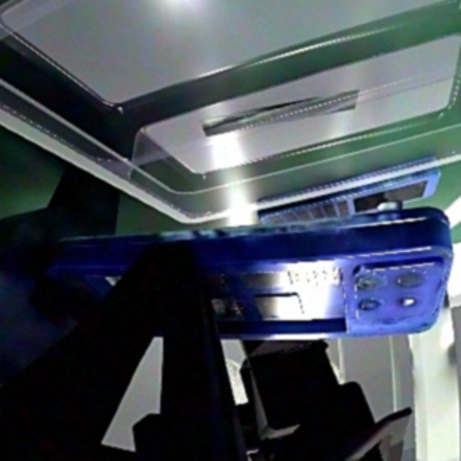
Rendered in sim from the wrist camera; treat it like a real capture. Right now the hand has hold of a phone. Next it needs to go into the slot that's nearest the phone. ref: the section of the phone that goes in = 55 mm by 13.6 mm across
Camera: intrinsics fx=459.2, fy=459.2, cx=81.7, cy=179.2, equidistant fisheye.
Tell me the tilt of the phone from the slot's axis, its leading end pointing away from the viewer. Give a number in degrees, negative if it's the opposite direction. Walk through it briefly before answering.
Leading end at (82, 290)
50 mm back along its center line: (203, 291)
If it were straight, that would be at (204, 274)
The difference has a component of 1.6 px toward the viewer
At about 0.91 px/mm, that's 1.6 / 0.91 = 1.8 mm
Its tail end leans asin(1.8 / 50) = 2° that way, so its leading end points away from the viewer
Answer: 2

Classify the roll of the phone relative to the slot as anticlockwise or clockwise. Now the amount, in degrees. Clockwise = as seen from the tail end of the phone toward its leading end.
anticlockwise, 2°

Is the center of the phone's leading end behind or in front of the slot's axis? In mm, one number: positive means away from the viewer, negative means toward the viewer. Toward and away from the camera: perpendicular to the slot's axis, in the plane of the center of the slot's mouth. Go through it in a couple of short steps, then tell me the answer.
Leading end at (82, 290), slot at (75, 320)
Gap along the axis ≈ 2.3 mm
Pushed straight in, it lands at (77, 291)
Its miss has a component of 3.9 px away from the viewer
Scale that way ≈ 1.44 px/mm
Offset = 3.9 / 1.44 = 2.7 mm
Answer: 2.7

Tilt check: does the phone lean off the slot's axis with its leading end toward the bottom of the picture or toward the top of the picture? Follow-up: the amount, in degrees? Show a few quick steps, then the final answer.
Leading end at (82, 290)
50 mm back along its center line: (203, 291)
If it were straight, that would be at (204, 274)
The difference has a component of 16.5 px toward the bottom of the picture
At about 2.93 px/mm, that's 16.5 / 2.93 = 5.6 mm
Its tail end leans asin(5.6 / 50) = 6° that way, so its leading end points toward the top of the picture
Answer: up, 6°

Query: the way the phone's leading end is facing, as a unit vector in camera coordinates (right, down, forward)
[-0.82, 0.12, 0.57]

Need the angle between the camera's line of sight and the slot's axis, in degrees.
56°

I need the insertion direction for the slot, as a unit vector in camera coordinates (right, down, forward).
[-0.83, 0.22, 0.51]

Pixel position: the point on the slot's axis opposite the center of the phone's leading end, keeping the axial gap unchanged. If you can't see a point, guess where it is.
(80, 319)
